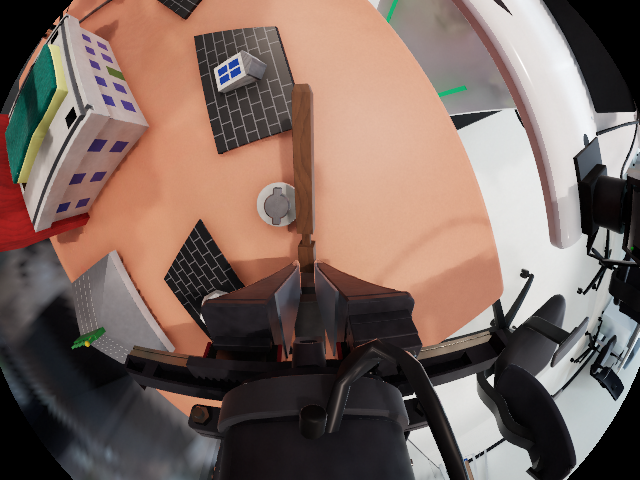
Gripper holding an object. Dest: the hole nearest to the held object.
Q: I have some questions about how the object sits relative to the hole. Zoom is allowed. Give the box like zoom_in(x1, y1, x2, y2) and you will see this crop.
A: zoom_in(230, 210, 340, 320)
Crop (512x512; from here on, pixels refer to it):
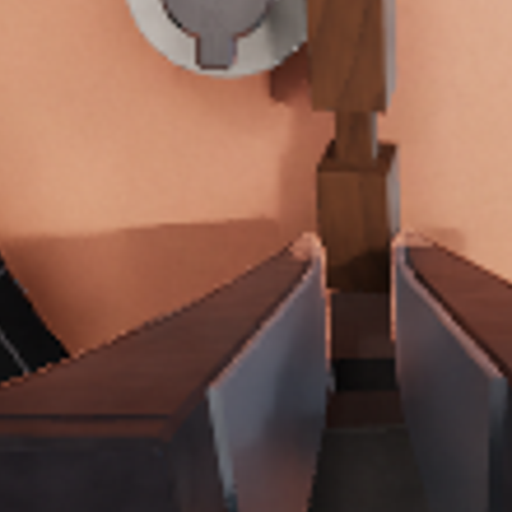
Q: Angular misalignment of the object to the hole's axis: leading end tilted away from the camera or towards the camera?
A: away
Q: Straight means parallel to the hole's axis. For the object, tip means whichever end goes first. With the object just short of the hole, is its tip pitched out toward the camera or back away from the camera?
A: Back away from the camera
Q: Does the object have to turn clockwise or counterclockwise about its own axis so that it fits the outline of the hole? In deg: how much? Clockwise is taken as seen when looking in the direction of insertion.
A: Can't tell exactly from this view: probably between 6.0 degrees counterclockwise and 39.0 degrees counterclockwise. A closer look or another angle would help.
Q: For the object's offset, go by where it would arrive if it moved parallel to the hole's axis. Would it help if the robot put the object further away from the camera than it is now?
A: No
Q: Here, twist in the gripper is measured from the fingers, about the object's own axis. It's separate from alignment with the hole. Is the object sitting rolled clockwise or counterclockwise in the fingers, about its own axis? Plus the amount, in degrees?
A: Hard to tell from this view: somewhere between 28.0 degrees clockwise and 4.0 degrees counterclockwise. I'd look again from closer, or from another side.
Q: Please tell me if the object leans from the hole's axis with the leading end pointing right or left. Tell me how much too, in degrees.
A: left, 0.5 degrees
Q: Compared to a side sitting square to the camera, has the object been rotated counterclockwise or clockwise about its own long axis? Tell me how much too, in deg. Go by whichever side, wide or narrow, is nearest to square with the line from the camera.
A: Unclear from this view: somewhere between 37.0 degrees clockwise and 5.0 degrees clockwise. A closer look or another angle would help.
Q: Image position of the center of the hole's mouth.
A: (367, 374)
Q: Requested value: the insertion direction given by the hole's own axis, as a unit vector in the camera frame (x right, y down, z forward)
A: [0.03, 0.96, 0.27]
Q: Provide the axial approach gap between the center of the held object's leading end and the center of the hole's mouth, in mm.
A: 14.8 mm
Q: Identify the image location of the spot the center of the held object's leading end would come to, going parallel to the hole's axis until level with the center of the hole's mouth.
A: (367, 364)
